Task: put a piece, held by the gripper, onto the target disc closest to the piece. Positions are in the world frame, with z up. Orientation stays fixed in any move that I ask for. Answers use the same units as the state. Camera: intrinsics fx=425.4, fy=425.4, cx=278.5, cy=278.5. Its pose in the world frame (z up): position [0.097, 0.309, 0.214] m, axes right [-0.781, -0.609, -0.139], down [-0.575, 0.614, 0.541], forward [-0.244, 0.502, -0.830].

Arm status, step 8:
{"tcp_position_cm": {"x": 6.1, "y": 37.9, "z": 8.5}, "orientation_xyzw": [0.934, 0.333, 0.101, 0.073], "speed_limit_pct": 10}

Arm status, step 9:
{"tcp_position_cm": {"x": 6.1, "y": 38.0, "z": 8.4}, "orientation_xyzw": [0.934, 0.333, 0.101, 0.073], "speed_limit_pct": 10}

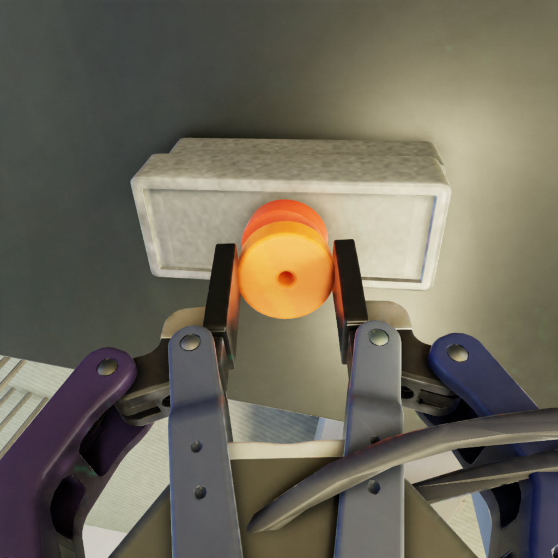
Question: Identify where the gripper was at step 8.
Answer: {"x": 6.1, "y": 37.9, "z": 8.5}
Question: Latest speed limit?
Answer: 10%
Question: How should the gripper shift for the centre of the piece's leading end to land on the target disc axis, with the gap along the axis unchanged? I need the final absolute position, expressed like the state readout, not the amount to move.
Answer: {"x": 6.2, "y": 38.3, "z": 8.4}
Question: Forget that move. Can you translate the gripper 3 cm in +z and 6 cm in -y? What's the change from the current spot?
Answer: {"x": 0.0, "y": -6.0, "z": 3.0}
